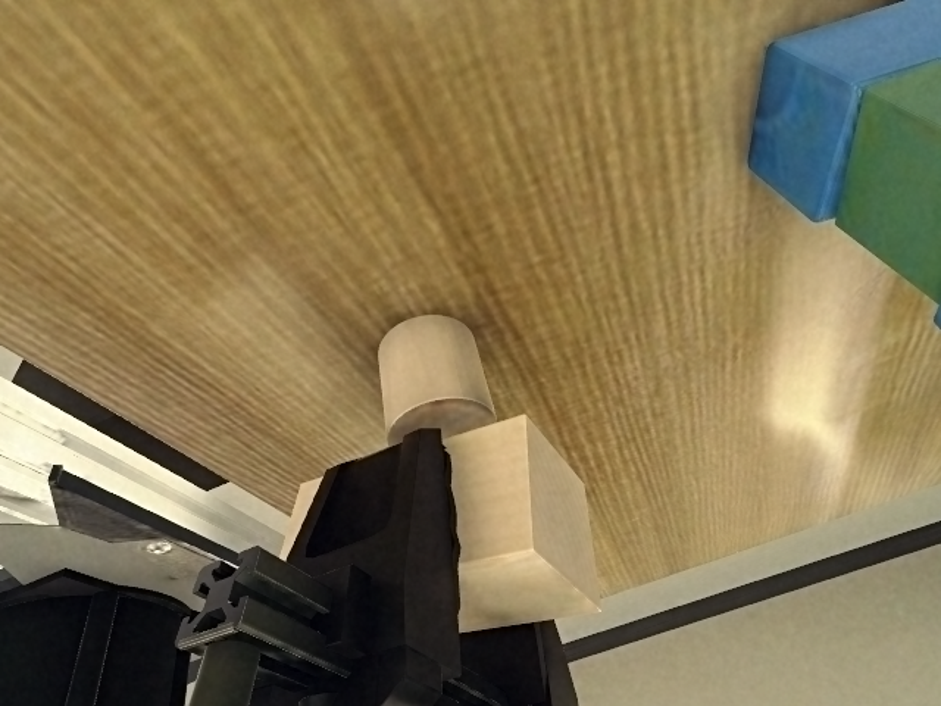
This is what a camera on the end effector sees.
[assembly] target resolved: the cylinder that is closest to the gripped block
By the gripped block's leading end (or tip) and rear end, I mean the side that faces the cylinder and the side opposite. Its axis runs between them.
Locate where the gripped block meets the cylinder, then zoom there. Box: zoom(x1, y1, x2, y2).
zoom(180, 250, 630, 700)
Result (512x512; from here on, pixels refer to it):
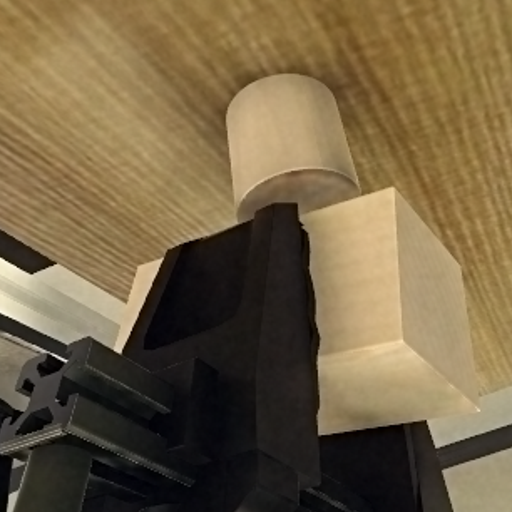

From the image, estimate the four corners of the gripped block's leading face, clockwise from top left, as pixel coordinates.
(137, 264), (398, 183), (461, 265), (221, 324)

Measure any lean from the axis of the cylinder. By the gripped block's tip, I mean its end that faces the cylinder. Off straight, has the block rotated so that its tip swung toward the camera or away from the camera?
Away from the camera

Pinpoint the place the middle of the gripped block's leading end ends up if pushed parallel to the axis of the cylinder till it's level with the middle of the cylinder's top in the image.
(286, 210)

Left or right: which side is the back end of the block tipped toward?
Left

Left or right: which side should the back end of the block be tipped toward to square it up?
Right

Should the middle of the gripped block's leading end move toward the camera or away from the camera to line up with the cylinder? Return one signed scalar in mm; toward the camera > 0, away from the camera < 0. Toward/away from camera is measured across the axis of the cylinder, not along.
-0.8

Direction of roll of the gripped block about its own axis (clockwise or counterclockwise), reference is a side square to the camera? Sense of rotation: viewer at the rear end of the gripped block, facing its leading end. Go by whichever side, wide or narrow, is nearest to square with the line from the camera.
counterclockwise

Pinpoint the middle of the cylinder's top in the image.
(300, 210)

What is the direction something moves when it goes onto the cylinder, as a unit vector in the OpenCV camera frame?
[-0.19, -0.71, 0.68]

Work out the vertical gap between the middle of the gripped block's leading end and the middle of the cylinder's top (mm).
14.0 mm

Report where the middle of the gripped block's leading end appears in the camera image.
(295, 264)
